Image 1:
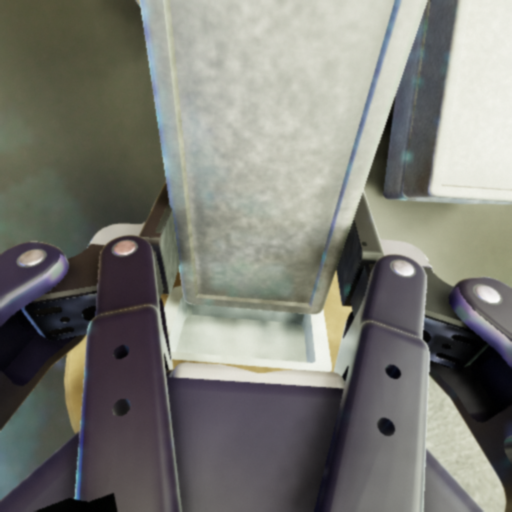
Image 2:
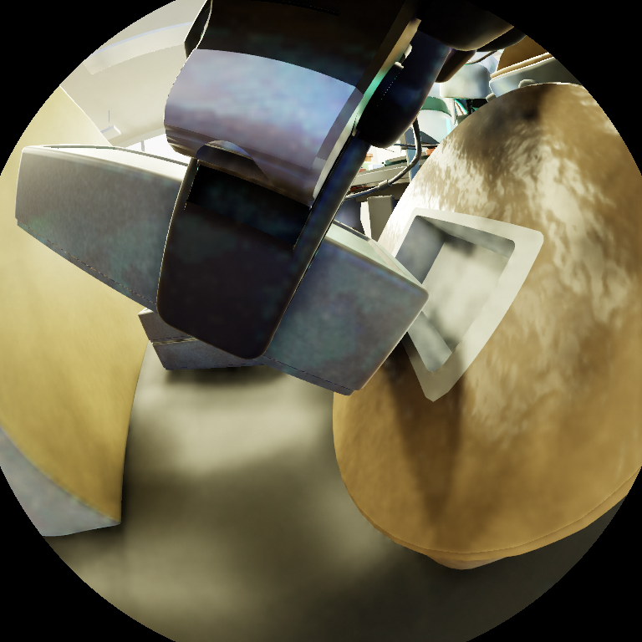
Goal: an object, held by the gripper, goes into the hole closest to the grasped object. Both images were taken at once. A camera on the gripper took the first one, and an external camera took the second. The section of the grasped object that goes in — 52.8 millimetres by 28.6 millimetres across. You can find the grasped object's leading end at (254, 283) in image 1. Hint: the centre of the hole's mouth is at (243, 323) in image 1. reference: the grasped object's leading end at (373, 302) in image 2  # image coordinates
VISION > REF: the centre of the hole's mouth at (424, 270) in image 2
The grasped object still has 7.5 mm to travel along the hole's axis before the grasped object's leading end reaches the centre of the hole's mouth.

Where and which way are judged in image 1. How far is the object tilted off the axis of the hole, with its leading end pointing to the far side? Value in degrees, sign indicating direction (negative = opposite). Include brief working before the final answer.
If it were straight, the object would be seen about 45° from end-on
It's seen about 42° from end-on
Its back end leans 45 - 42 = 3° to the near side, so its leading end points to the far side
=> 3
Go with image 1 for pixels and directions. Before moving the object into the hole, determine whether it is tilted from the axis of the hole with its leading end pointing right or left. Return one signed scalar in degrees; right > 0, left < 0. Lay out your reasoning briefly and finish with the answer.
Leading end at (254, 283)
50 mm back along its center line: (264, 174)
If it were straight, that would be at (264, 169)
The difference has a component of 0.3 px left
At about 3.25 px/mm, that's 0.3 / 3.25 = 0.1 mm
Its back end leans asin(0.1 / 50) = 0° that way
=> 0
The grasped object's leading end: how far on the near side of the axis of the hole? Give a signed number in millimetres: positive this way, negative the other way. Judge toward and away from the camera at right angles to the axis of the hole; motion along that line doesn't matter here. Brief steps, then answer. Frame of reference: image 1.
Image 1: leading end at (254, 283), hole at (243, 323)
Image 2: leading end at (373, 302), hole at (424, 270)
Let g be the gap along the axis, d the offset away from image 1's camera, and s the offset to the right in image 1
s ≈ 3.2 mm
In image 1 it looks 16.4 mm out along the axis: 0.62 g + 0.78 d - 0.02 s = 16.4
In image 2 it looks 8.7 mm out along the axis: 0.9 g + 0.03 d + 0.44 s = 8.7
Solving: g = 7.6 mm, d = 15.1 mm
=> -15.1
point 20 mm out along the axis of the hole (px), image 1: (245, 287)
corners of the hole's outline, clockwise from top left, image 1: (183, 291), (309, 301), (316, 363), (164, 351)
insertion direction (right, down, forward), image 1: [-0.06, 0.77, 0.64]
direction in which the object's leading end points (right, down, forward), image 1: [-0.06, 0.72, 0.69]
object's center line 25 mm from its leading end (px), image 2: (292, 263)
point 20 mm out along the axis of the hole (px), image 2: (358, 237)
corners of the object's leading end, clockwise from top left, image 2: (380, 243), (437, 297), (357, 401), (345, 304)
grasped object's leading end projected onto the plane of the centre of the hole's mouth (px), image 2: (396, 311)
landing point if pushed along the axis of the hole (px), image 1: (253, 296)
